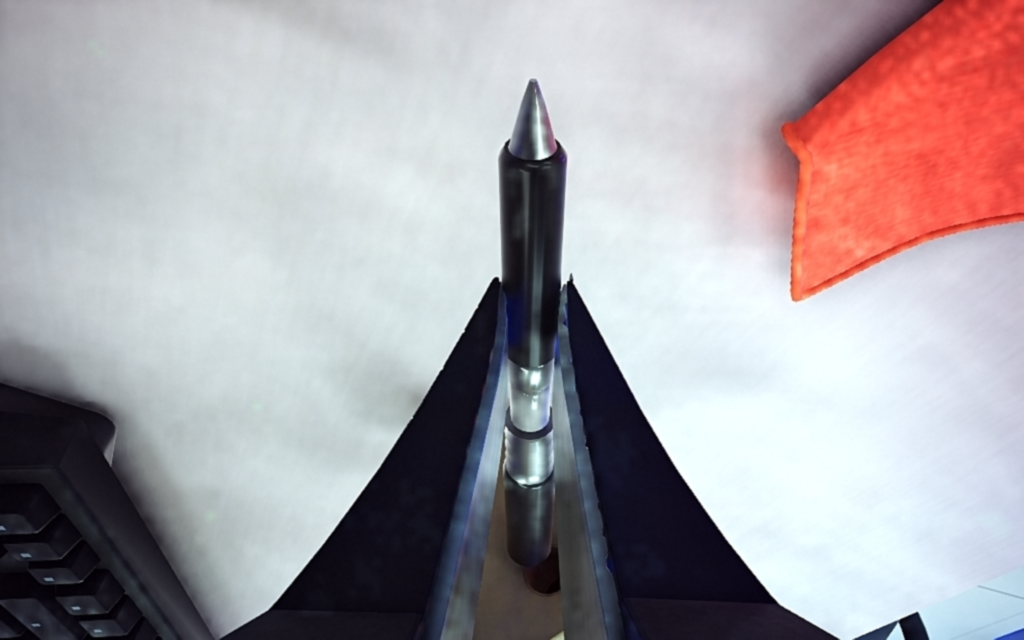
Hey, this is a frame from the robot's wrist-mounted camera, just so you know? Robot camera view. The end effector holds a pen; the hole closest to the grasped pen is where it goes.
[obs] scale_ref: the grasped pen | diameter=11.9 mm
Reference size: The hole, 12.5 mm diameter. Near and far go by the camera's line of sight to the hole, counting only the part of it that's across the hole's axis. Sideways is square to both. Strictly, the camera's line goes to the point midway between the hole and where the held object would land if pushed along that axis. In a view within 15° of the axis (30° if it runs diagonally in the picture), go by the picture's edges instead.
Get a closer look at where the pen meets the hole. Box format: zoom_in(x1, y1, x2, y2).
zoom_in(440, 450, 620, 630)
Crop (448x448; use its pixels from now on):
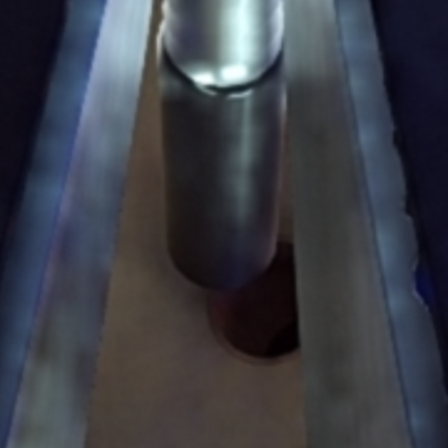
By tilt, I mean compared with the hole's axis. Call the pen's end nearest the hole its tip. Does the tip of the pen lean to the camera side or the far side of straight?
It leans to the far side, by 8°.
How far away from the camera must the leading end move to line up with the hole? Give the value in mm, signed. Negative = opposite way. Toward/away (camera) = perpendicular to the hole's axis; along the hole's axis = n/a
-7.7
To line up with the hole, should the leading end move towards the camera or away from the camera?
towards
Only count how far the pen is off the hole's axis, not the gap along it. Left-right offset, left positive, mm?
1.4 mm
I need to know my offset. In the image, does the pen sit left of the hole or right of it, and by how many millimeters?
Left of it, 1.4 mm
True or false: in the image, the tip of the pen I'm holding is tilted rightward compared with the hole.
False
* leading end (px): (221, 241)
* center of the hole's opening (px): (270, 298)
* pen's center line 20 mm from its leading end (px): (221, 147)
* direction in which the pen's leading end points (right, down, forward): [0.01, 0.71, 0.71]
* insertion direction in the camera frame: [0.30, 0.68, 0.67]
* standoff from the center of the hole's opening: 1.6 mm
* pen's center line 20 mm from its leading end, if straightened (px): (165, 151)
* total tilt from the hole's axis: 16°
